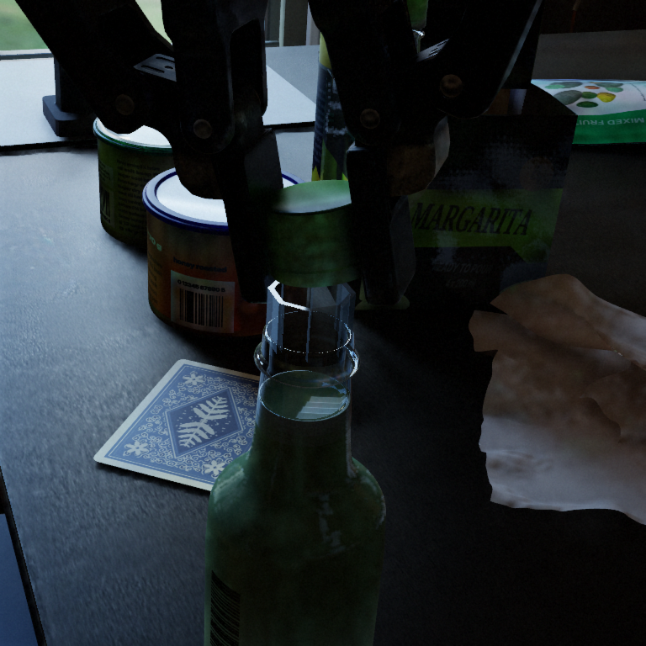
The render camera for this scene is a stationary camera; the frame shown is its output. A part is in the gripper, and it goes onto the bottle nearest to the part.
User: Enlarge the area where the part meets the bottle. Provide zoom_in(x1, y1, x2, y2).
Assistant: zoom_in(220, 160, 430, 370)
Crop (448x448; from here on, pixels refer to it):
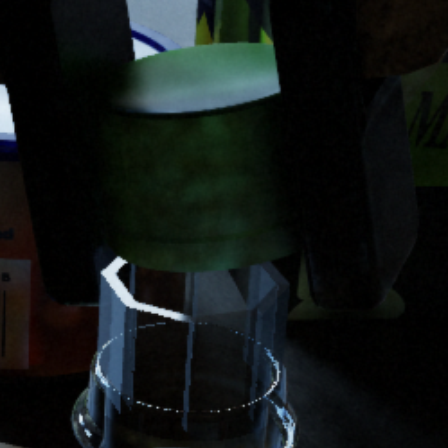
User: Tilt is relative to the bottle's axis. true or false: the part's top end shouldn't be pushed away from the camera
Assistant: true
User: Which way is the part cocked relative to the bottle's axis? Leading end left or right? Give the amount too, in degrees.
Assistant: Right, 11 deg
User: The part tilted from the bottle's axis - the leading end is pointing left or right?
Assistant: Right
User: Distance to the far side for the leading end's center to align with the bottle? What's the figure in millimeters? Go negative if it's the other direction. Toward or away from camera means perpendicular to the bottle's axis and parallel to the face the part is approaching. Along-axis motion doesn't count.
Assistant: -7
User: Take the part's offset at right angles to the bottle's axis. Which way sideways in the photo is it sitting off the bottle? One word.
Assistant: right
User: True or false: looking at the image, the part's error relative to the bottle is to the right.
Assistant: True
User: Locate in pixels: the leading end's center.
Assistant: (221, 227)
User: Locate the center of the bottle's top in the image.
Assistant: (195, 278)
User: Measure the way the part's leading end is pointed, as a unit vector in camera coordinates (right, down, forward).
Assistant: [0.12, 0.91, 0.40]
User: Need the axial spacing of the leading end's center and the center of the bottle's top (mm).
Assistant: 3 mm
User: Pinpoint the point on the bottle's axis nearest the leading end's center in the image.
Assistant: (197, 253)
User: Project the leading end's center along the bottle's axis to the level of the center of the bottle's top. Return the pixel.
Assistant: (220, 252)
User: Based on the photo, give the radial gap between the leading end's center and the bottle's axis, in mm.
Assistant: 7 mm
